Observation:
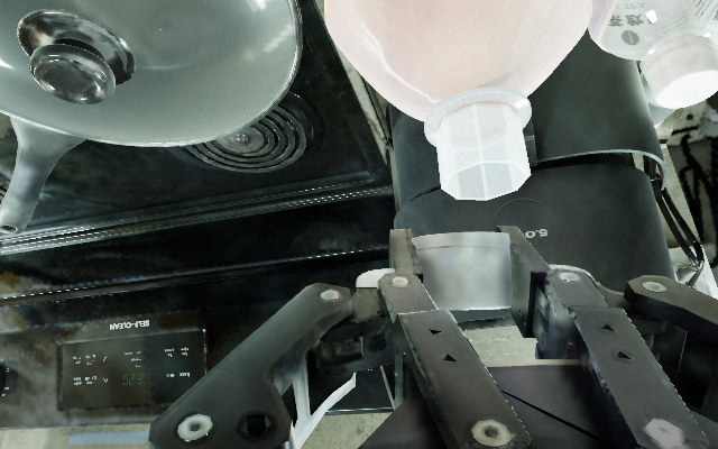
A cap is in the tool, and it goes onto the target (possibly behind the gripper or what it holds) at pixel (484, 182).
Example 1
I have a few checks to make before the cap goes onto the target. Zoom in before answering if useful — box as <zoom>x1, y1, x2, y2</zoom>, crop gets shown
<zoom>340, 120, 600, 380</zoom>
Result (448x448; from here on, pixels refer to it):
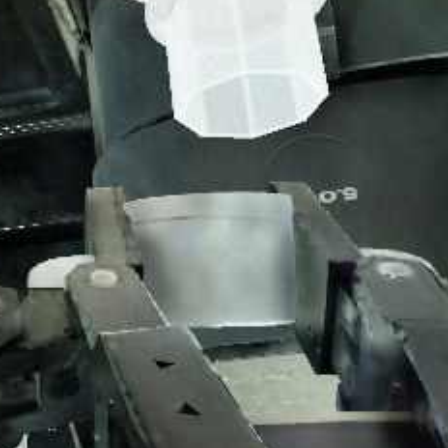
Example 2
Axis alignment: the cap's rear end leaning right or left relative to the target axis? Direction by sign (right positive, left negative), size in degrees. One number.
-3.8
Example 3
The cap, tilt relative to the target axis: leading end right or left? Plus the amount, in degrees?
Right, 3.8°
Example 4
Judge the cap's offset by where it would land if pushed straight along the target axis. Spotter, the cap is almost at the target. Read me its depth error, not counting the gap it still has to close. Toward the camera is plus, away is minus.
-15 mm
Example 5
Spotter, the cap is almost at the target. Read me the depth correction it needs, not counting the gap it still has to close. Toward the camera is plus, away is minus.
+15 mm
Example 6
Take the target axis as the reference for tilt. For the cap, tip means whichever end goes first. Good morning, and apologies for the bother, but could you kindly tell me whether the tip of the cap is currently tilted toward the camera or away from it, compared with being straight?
Toward
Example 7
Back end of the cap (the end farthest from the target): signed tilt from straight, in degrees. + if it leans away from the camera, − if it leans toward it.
14.3°
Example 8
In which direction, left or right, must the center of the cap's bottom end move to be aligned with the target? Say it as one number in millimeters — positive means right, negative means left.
10
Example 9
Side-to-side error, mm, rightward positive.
-10 mm
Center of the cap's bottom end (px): (204, 201)
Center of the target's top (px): (249, 107)
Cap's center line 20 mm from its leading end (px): (211, 307)
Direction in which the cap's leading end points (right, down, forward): [-0.03, -0.99, 0.16]
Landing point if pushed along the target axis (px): (197, 149)
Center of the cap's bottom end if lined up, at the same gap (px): (258, 162)
